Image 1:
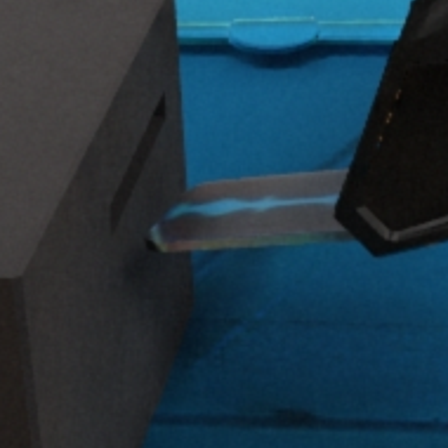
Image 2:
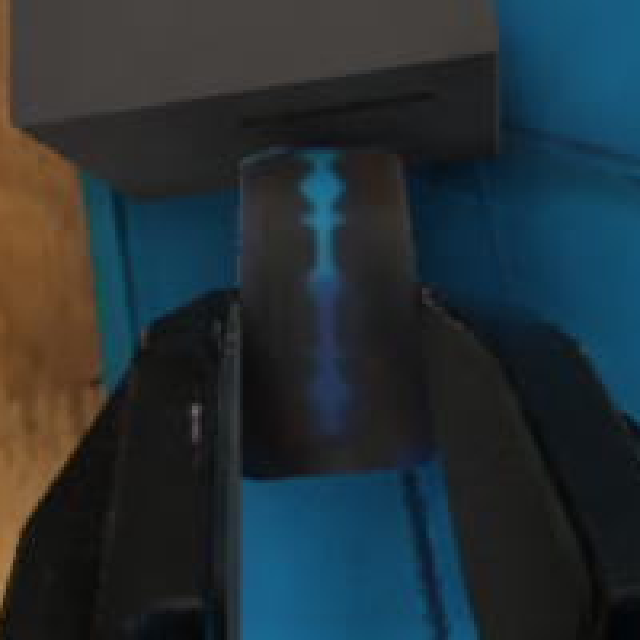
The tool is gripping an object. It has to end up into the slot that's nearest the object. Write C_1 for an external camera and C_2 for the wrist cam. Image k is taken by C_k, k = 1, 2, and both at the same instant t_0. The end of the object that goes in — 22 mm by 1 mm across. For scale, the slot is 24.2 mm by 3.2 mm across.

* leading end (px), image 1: (166, 215)
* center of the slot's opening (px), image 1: (139, 159)
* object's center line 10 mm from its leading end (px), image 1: (263, 208)
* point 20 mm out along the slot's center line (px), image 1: (339, 170)
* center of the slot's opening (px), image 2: (334, 110)
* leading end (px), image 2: (320, 147)
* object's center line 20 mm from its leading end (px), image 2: (326, 296)
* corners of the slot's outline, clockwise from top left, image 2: (237, 120), (432, 90), (434, 99), (244, 128)
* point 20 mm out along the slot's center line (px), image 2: (350, 268)
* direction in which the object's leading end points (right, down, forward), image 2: [0.00, -0.91, 0.42]
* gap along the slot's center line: 3.1 mm
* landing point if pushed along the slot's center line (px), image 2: (318, 124)
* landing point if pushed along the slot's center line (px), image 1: (136, 213)

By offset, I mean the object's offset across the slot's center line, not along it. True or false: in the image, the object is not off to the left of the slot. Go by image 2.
False

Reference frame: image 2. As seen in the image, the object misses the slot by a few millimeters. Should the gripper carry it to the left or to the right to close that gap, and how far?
To the right, 2.2 mm

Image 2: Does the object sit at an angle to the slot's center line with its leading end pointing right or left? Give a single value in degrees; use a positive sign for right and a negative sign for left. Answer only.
3

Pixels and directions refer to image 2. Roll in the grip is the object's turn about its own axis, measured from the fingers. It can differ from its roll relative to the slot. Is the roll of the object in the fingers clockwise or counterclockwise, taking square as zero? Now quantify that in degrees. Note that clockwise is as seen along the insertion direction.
1° counterclockwise

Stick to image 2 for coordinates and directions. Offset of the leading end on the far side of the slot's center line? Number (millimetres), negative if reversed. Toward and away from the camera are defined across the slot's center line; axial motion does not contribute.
5.0

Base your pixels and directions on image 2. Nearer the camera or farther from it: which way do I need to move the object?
Nearer the camera.

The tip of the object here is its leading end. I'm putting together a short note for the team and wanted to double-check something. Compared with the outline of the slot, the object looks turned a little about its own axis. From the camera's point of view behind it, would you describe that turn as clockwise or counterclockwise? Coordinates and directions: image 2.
Clockwise

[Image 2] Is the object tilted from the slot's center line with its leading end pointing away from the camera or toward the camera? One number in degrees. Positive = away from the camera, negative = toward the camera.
9

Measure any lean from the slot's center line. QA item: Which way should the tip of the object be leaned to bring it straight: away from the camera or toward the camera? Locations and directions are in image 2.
The tip should be leaned 9° toward the camera.
